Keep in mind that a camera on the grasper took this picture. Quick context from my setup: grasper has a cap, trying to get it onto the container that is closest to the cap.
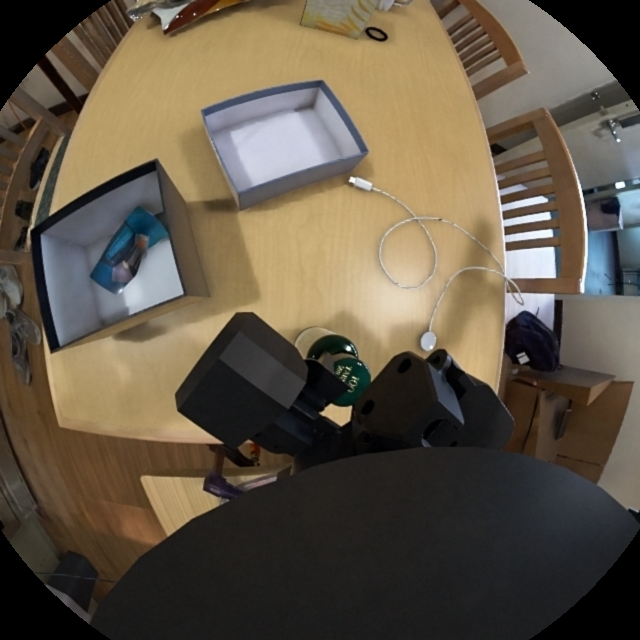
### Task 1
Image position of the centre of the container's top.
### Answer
(342, 368)
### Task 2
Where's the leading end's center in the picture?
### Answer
(340, 376)
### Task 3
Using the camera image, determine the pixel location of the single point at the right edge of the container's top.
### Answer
(360, 367)
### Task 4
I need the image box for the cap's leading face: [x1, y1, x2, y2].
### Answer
[316, 353, 362, 399]
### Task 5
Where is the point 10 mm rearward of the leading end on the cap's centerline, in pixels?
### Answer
(344, 380)
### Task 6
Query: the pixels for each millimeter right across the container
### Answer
1.2
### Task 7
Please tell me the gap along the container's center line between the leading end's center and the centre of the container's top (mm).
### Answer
3.3 mm
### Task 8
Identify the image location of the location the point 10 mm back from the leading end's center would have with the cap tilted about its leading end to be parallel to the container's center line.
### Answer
(344, 380)
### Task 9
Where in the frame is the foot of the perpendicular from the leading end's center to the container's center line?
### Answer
(343, 369)
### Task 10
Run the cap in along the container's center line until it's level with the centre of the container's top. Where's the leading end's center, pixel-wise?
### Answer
(339, 375)
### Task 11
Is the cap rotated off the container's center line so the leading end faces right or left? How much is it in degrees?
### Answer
0°
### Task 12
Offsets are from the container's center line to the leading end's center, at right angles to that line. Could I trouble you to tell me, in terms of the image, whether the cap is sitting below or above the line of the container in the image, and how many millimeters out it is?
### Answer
Below, 5.8 mm
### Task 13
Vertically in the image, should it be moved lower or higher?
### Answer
Higher
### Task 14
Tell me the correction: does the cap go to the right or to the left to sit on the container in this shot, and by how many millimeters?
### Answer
To the right, 2.8 millimeters
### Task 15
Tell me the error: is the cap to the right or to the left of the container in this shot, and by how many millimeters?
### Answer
To the left, 2.8 millimeters
